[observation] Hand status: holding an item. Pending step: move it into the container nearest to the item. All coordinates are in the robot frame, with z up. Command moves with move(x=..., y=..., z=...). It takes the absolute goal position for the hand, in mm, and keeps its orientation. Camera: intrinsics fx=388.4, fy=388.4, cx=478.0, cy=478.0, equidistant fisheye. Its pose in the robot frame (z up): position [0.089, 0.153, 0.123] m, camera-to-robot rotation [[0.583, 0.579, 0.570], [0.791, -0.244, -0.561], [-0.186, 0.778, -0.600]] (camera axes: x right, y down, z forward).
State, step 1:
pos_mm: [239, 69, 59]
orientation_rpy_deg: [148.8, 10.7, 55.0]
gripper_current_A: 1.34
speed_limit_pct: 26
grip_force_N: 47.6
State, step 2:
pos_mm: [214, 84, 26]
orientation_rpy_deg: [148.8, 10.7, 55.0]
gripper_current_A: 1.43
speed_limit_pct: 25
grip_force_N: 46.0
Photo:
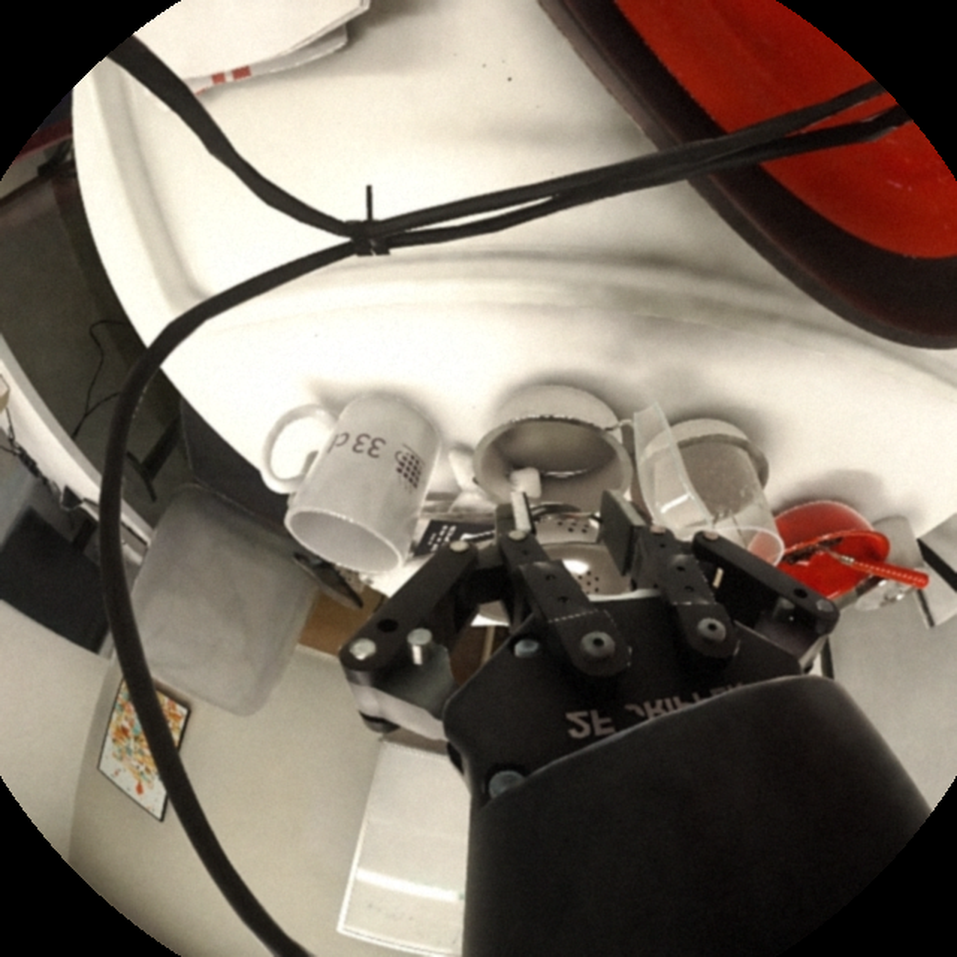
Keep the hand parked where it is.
move(x=214, y=84, z=26)
